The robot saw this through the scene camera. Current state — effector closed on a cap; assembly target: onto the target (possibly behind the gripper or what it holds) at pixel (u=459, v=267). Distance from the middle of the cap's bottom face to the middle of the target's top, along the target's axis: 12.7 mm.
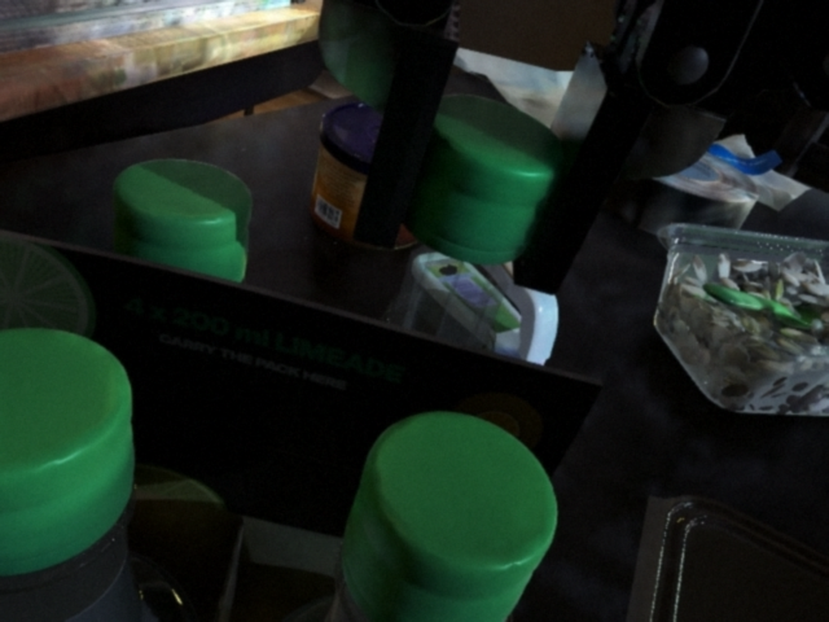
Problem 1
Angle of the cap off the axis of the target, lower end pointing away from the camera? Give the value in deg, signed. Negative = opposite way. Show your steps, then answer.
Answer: If it were straight, the cap would be seen about 64° from end-on
It's seen about 59° from end-on
Its rear end leans 64 - 59 = 5° toward the camera, so its lower end points away from the camera
=> 5
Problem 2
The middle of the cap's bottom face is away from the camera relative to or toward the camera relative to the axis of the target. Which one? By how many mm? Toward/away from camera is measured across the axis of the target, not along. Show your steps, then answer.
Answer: Lower end at [461, 221], target at [459, 267]
Gap along the axis ≈ 12.7 mm
Pushed straight on, it lands at [443, 278]
Its miss has a component of 15.1 px toward the camera
Scale that way ≈ 2.6 px/mm
Offset = 15.1 / 2.6 = 5.8 mm
=> Toward, 5.8 mm
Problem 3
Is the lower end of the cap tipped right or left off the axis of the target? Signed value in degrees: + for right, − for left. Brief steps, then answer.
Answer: Lower end at [461, 221]
10 mm back along its center line: [480, 173]
If it were straight, that would be at [477, 170]
The difference has a component of 3.7 px right
At about 5.83 px/mm, that's 3.7 / 5.83 = 0.6 mm
Its rear end leans asin(0.6 / 10) = 3° that way, so its lower end points left
=> -3
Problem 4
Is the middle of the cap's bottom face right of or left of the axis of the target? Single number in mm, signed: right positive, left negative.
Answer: -2.3
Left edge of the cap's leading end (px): [396, 196]
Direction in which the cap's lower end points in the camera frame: [-0.27, 0.72, 0.64]
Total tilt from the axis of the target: 6°
